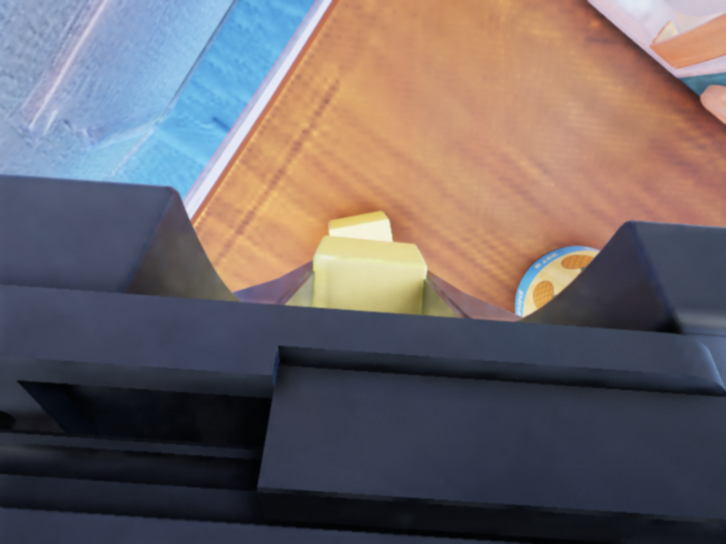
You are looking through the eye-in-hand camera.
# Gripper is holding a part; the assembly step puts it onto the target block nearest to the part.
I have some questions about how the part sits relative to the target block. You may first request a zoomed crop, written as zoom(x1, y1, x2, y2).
zoom(180, 120, 470, 410)
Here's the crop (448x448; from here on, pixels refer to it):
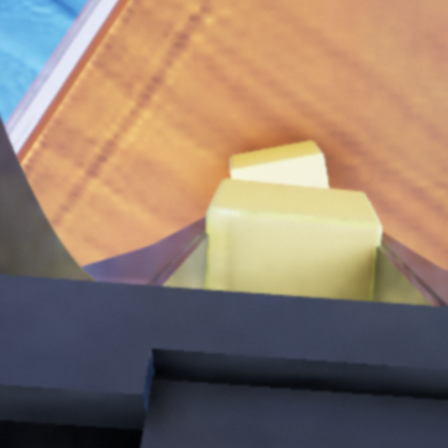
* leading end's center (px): (287, 258)
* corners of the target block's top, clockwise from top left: (229, 169), (323, 151), (338, 240), (246, 258)
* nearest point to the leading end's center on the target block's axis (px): (317, 303)
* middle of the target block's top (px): (284, 205)
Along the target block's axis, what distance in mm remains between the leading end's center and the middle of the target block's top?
Can't tell exactly from nearly end-on: about 74 to 100 mm. A side view would settle it.
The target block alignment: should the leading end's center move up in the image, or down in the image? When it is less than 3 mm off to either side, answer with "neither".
down
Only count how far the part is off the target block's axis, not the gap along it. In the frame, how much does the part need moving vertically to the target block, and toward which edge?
9.5 mm, toward the bottom edge
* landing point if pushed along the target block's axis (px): (265, 176)
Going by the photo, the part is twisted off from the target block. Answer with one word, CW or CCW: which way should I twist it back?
CCW
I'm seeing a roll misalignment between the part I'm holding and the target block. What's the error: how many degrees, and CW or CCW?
14.9° CW
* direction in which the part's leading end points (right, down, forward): [0.00, -0.23, 0.97]
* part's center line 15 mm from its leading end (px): (287, 280)
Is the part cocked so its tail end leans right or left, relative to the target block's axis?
left
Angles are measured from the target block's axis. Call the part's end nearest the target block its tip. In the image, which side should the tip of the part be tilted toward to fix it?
Left
